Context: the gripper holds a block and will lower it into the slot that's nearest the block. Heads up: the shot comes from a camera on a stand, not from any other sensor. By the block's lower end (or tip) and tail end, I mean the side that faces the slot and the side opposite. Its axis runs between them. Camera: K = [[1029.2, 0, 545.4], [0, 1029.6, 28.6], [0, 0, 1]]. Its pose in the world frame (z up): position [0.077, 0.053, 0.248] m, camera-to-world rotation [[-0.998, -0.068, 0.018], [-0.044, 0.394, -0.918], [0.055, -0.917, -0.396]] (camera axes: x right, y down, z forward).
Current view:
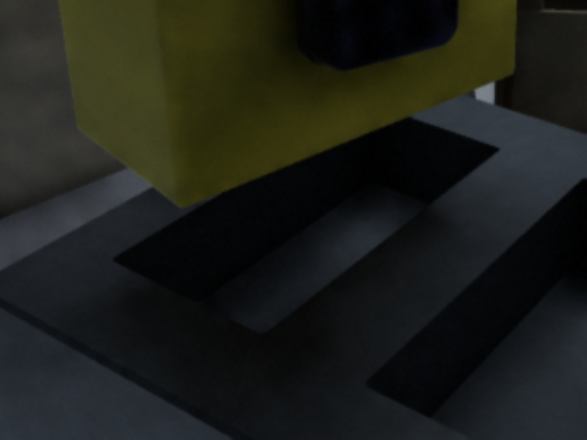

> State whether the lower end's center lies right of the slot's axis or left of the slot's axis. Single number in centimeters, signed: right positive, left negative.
-0.2

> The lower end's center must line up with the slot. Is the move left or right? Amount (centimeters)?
0.2 cm right

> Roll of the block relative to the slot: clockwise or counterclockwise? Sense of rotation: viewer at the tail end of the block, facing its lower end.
clockwise

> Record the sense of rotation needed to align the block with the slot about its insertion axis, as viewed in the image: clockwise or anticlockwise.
anticlockwise

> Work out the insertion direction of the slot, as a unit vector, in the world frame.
[0.00, 0.00, -1.00]

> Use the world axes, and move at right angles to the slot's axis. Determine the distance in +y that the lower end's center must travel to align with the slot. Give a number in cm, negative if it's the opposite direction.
-0.6

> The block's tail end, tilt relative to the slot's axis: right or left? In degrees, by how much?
0°

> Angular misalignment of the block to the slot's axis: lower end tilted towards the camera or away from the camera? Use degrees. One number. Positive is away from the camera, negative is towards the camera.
-1

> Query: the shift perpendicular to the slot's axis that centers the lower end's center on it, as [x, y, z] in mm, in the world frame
[-0.1, -5.6, 0.0]

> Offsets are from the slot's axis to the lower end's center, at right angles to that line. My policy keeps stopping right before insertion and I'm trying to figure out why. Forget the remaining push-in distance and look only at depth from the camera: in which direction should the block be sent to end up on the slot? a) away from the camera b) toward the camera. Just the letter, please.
a

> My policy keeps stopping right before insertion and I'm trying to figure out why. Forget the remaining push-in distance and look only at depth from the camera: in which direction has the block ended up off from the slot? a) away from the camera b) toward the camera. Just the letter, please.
b

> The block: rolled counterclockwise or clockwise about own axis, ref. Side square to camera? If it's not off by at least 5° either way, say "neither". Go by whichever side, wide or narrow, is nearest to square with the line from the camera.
counterclockwise
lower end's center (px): (312, 100)
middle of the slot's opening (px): (326, 198)
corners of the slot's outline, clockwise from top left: (110, 259), (370, 103), (501, 148), (262, 335)
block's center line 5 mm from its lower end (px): (311, 70)
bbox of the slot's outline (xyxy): [110, 103, 501, 335]
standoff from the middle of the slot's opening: 2.1 cm
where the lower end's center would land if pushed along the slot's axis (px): (317, 217)
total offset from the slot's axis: 0.6 cm
